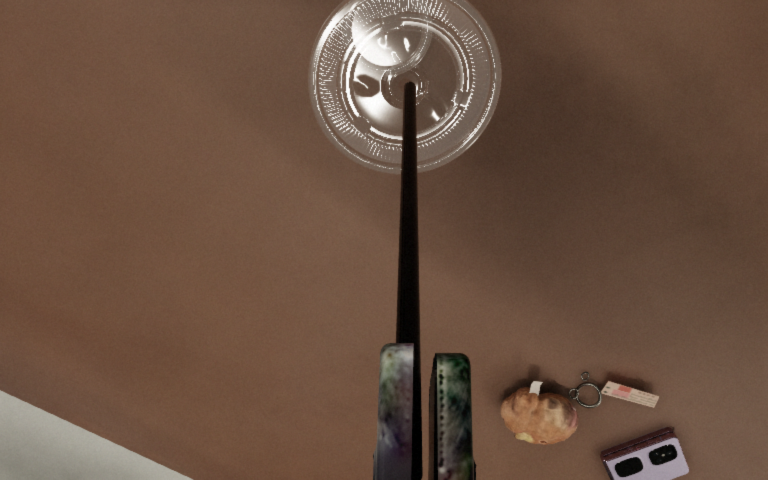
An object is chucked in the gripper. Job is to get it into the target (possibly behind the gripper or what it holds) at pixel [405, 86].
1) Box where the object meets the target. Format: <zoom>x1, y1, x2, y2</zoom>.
<zoom>220, 0, 560, 340</zoom>
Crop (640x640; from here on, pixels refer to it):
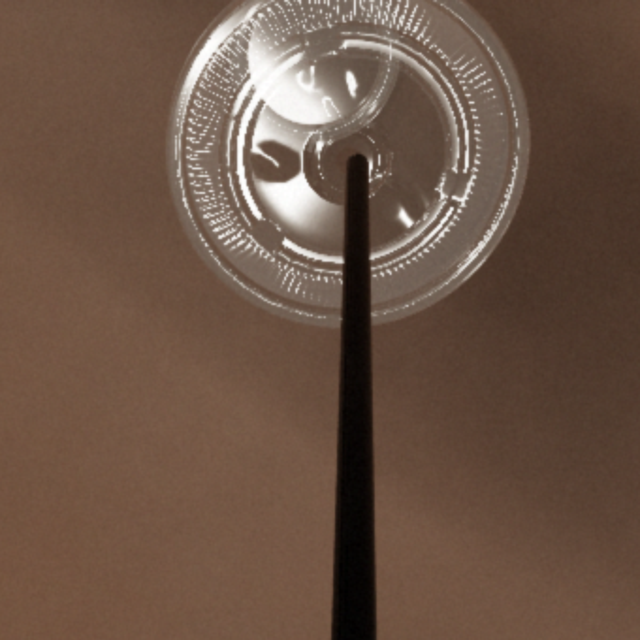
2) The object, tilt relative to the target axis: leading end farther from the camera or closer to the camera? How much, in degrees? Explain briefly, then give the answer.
Leading end at (357,164)
50 mm back along its center line: (356,247)
If it were straight, that would be at (381,232)
The difference has a component of 5.8 px farther from the camera
At about 4.44 px/mm, that's 5.8 / 4.44 = 1.3 mm
Its back end leans asin(1.3 / 50) = 1° that way, so its leading end points closer to the camera
Answer: Closer, 1°
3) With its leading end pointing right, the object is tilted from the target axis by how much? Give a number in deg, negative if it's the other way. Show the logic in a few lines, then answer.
Leading end at (357,164)
50 mm back along its center line: (356,247)
If it were straight, that would be at (381,232)
The difference has a component of 27.9 px left
At about 4.73 px/mm, that's 27.9 / 4.73 = 5.9 mm
Its back end leans asin(5.9 / 50) = 7° that way, so its leading end points right
Answer: 7
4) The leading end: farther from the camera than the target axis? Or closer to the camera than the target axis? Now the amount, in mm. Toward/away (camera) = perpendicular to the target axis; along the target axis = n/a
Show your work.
Leading end at (357,164), target at (349,162)
Gap along the axis ≈ 26.3 mm
Pushed straight in, it lands at (347,136)
Its miss has a component of 25.3 px closer to the camera
Scale that way ≈ 3.61 px/mm
Offset = 25.3 / 3.61 = 7.0 mm
Answer: Closer, 7.0 mm
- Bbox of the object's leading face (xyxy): [345, 153, 368, 175]
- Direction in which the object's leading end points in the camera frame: [0.04, -0.57, 0.82]
